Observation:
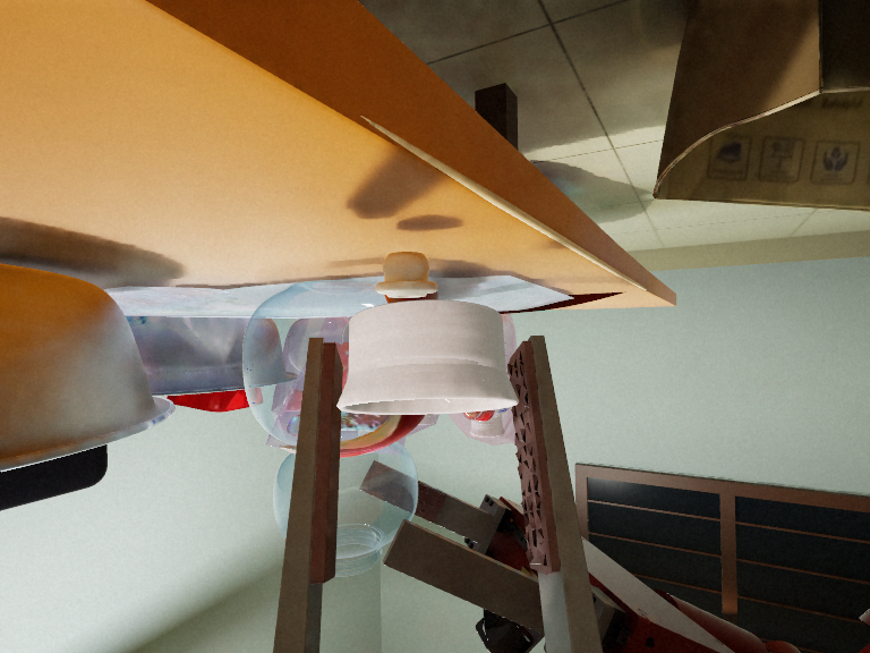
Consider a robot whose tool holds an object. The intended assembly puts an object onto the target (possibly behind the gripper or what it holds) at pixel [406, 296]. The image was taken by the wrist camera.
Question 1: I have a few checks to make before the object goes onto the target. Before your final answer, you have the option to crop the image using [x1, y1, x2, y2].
[290, 270, 520, 500]
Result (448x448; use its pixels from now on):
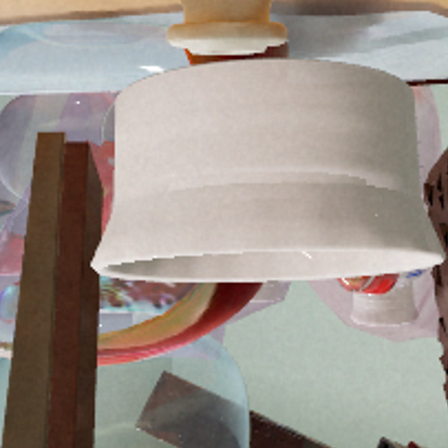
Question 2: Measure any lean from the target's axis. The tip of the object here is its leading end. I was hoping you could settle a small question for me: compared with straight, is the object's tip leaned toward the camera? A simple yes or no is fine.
No
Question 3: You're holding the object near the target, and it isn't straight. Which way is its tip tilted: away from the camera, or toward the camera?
away
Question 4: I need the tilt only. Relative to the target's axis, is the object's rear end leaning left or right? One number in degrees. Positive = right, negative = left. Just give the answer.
0
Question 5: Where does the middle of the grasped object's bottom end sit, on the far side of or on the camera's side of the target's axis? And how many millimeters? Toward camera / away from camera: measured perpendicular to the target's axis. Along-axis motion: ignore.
Hard to tell from this view: probably between 16.0 mm to the camera's side and 2.0 mm to the far side. I'd look again from closer, or from another side.
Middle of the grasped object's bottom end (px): [265, 102]
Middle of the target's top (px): [227, 52]
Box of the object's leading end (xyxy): [115, 57, 412, 134]
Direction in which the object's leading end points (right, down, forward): [-0.03, -0.97, 0.25]
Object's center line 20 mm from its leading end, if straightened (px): [267, 244]
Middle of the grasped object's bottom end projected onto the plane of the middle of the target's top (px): [264, 50]
